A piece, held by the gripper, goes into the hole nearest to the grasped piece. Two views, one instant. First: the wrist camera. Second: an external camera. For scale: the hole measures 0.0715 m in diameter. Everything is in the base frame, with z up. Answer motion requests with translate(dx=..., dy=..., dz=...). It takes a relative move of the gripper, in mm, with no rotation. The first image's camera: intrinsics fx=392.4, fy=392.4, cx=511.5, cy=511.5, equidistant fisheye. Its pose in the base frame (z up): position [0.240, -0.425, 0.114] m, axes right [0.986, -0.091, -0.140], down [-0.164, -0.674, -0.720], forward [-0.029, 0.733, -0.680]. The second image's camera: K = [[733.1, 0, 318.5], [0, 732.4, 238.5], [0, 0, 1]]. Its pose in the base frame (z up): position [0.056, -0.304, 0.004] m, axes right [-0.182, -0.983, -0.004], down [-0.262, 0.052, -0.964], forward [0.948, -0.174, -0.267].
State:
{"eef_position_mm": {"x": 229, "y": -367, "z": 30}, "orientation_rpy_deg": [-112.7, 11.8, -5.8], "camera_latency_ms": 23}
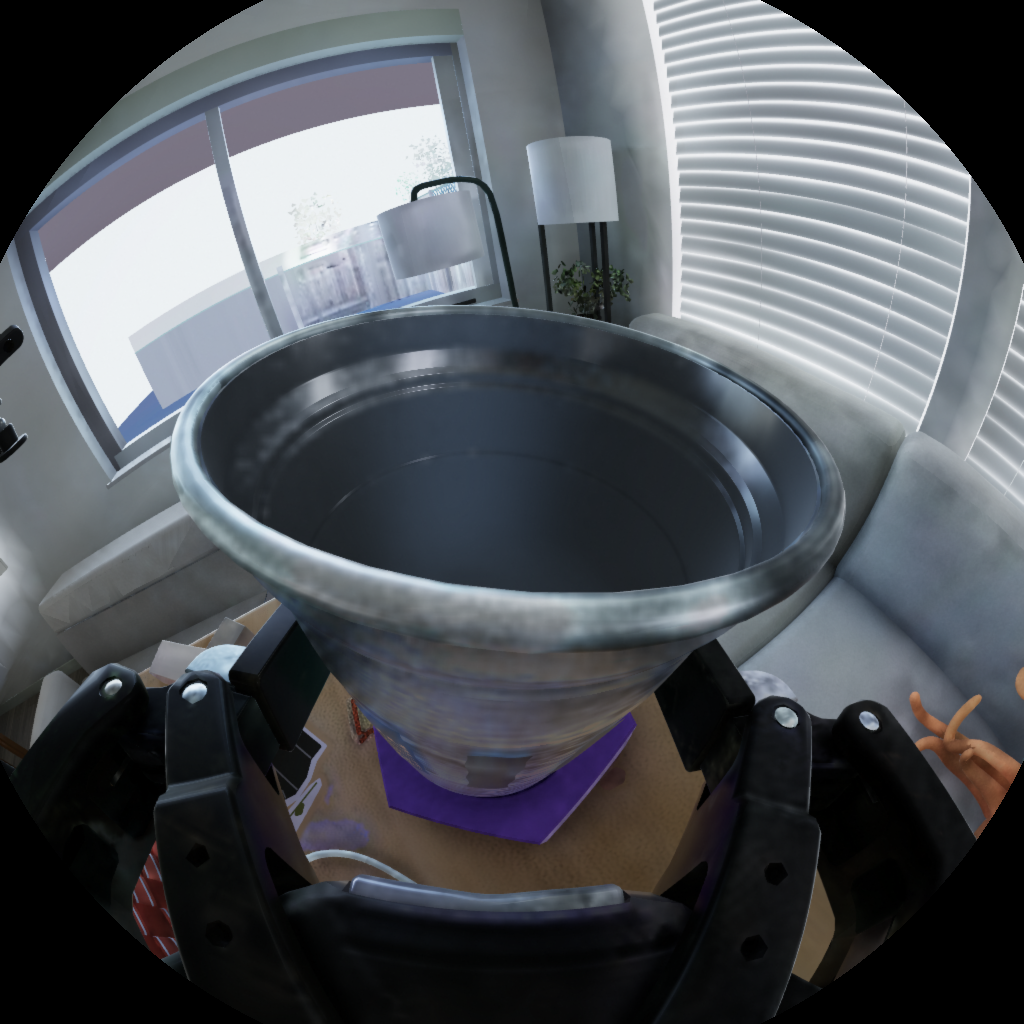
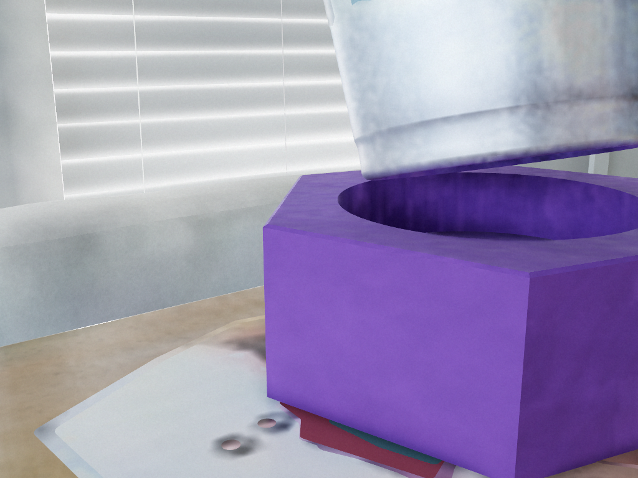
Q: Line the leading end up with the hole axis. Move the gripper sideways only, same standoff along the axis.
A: translate(dx=1, dy=3, dz=0)
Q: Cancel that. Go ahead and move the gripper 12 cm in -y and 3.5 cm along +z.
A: translate(dx=0, dy=-120, dz=35)
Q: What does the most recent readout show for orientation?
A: [-112.7, 11.8, -5.8]
